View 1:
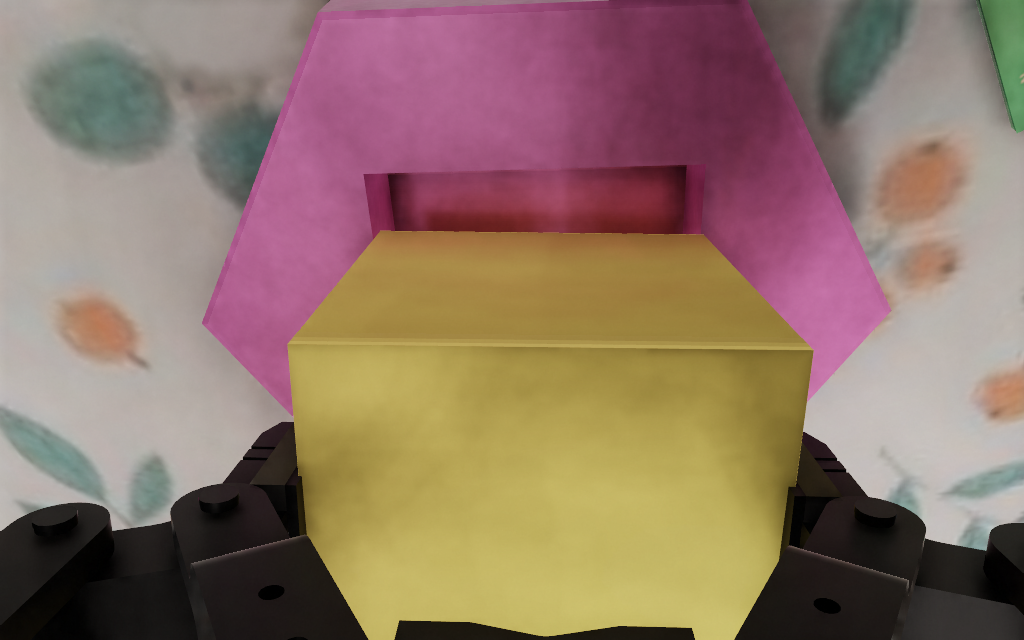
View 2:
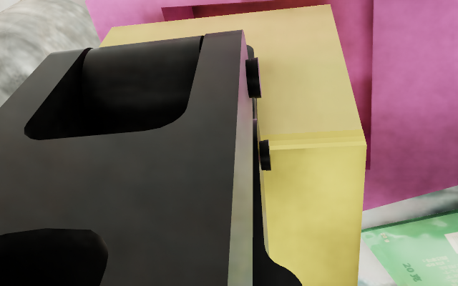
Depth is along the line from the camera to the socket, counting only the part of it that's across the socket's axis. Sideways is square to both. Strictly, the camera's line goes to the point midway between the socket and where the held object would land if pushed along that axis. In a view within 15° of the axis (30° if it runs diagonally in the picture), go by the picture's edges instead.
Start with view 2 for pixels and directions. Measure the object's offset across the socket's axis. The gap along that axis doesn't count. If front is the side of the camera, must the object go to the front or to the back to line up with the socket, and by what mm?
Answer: To the front, 6.6 mm.
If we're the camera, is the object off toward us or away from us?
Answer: away from us
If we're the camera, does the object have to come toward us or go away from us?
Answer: toward us
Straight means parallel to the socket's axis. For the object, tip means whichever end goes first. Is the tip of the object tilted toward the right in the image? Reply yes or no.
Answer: no
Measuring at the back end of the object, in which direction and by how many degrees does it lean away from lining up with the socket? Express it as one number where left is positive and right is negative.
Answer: -12°
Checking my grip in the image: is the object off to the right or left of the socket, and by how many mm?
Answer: Left, 10.8 mm
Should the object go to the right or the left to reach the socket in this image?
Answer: The right
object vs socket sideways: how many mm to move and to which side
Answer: 10.8 mm, right
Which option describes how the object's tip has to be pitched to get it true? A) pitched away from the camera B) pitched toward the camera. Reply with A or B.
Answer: B
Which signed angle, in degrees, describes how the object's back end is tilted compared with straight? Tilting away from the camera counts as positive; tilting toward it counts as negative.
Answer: -6°
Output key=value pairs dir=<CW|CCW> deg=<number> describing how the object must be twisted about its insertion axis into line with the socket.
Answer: dir=CCW deg=2
